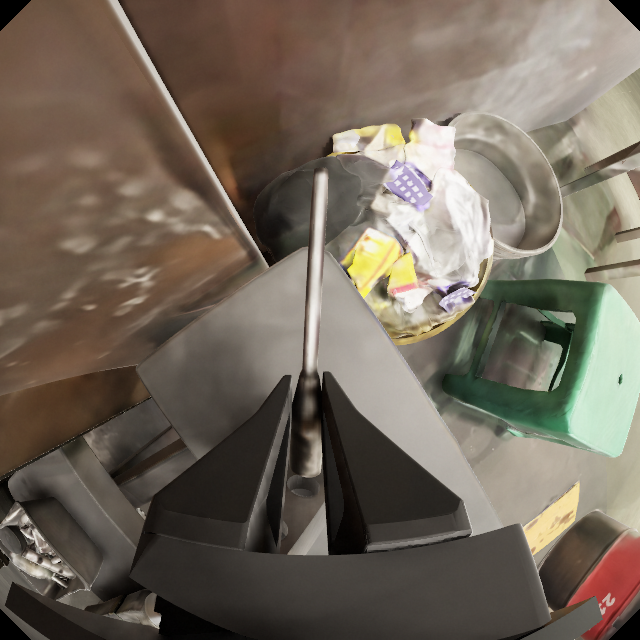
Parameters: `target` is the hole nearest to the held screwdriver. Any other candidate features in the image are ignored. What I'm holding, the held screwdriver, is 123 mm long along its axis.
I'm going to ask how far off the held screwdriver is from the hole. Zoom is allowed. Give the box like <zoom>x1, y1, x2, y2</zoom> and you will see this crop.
<zoom>240, 340, 400, 500</zoom>
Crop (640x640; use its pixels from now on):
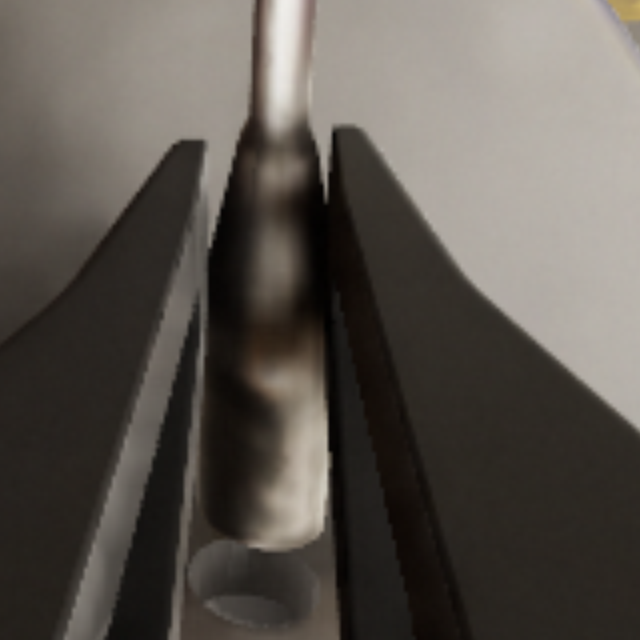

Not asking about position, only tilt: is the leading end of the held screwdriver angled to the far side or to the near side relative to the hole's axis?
near side

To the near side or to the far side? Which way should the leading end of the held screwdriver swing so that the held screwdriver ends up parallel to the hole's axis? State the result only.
far side

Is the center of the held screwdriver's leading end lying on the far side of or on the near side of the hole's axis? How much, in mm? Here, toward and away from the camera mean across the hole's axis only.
far side, 4.9 mm

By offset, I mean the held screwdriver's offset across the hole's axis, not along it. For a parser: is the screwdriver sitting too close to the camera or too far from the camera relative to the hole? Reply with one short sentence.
It is too far from the camera.
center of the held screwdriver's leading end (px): [260, 513]
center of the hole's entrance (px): [254, 581]
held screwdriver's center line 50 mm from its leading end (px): [281, 114]
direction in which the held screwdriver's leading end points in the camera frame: [-0.06, 0.97, 0.23]
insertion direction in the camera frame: [-0.06, 0.95, 0.31]
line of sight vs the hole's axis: 40.0°
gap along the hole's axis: 6.6 mm
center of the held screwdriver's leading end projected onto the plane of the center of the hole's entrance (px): [258, 551]
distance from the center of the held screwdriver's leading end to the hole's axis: 4.9 mm
